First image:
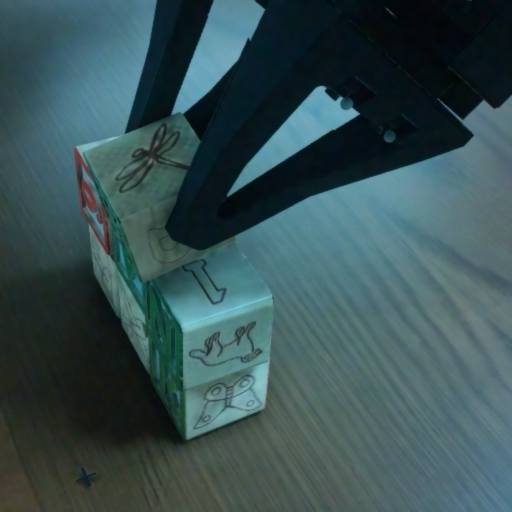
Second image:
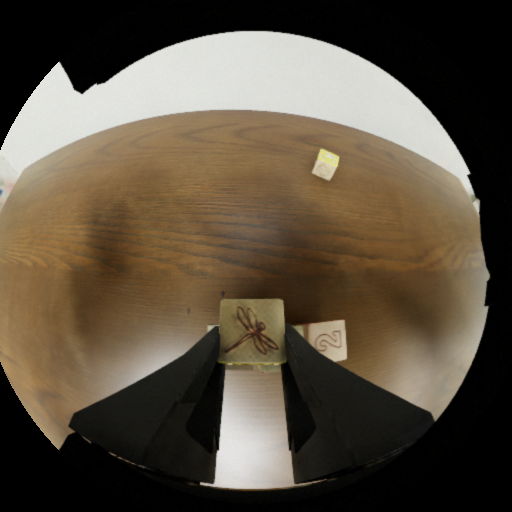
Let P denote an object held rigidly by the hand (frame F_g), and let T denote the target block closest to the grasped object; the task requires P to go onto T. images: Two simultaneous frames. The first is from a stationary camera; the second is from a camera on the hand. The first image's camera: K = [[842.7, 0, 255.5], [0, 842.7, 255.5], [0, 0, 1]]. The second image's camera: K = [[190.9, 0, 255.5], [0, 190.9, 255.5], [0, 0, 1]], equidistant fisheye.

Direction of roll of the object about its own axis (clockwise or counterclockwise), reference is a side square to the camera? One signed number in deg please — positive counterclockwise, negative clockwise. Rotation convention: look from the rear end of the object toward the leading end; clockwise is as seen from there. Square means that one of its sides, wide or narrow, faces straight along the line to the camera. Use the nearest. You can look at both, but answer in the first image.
10
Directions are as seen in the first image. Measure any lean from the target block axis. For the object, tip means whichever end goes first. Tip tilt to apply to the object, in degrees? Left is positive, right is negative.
+10°
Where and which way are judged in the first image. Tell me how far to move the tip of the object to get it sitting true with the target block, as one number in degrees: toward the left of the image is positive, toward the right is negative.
10°
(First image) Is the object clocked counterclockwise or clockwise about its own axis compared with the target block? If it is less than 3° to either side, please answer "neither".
neither
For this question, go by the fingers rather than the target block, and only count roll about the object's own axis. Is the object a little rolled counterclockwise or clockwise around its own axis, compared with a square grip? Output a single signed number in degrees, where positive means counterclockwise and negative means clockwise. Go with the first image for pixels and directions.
-1
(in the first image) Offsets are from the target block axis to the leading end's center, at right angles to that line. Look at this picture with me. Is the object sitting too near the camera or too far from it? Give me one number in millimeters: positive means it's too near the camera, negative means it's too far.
-11 mm
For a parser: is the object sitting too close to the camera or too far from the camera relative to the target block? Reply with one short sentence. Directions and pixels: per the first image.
It is too far from the camera.
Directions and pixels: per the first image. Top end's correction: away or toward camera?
away
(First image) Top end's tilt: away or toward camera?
toward
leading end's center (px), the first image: x=170, y=230
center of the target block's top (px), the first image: x=207, y=279
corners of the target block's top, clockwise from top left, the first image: x=141, y=262, x=232, y=236, x=275, y=296, x=179, y=327
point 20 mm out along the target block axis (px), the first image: x=208, y=228
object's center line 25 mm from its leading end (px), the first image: x=153, y=173
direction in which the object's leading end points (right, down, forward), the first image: [0.10, 0.60, 0.79]
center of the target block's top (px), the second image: x=230, y=347
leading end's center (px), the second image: x=253, y=340
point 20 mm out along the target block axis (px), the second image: x=228, y=351
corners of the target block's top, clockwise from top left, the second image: x=207, y=323, x=252, y=324, x=253, y=370, x=207, y=369
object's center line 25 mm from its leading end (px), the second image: x=252, y=332
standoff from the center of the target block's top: 10 mm
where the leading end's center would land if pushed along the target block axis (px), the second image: x=252, y=339
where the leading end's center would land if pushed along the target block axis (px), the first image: x=171, y=254
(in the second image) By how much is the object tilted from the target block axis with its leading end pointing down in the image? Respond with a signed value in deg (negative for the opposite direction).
13
